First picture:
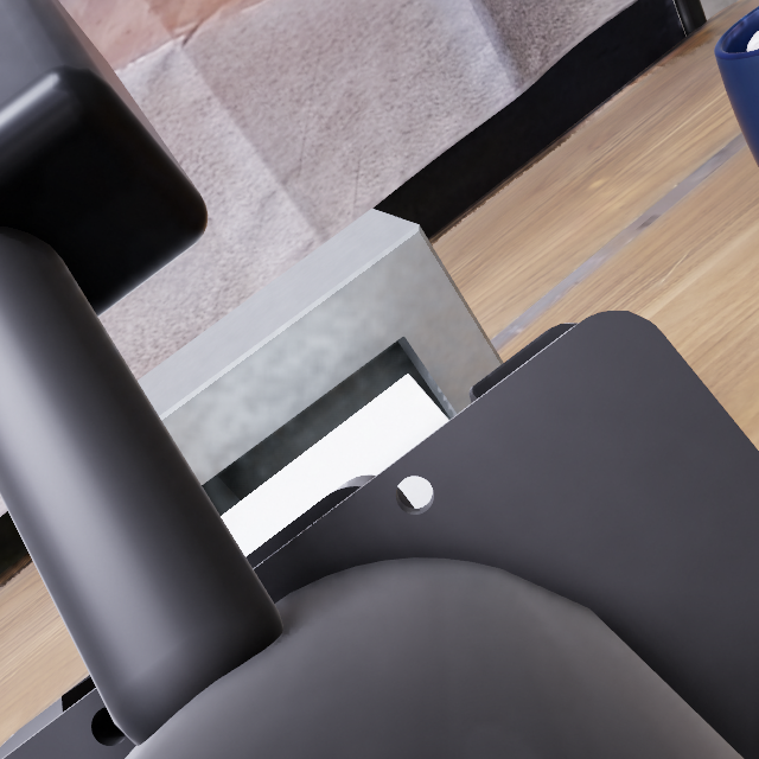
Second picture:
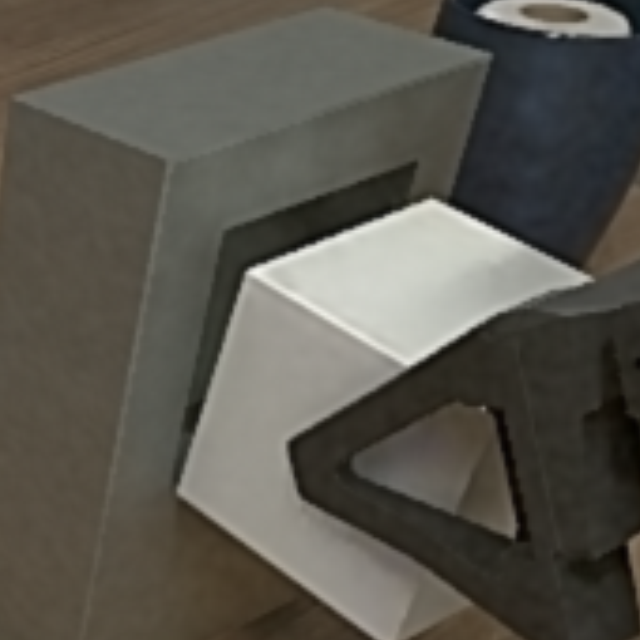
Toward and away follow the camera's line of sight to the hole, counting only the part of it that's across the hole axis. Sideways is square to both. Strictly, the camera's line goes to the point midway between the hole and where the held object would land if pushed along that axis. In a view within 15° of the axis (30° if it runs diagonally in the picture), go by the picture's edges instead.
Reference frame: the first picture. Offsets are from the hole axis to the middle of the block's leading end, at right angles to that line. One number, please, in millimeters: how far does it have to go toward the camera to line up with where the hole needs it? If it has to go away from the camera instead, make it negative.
+3.4 mm
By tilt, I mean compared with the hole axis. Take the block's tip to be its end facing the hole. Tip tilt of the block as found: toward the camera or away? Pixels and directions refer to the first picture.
As found, the tip is tilted 6° toward the camera.
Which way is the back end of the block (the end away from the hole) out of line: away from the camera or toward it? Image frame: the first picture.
Away from the camera
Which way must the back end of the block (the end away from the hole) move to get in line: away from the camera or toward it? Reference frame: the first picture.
Toward it
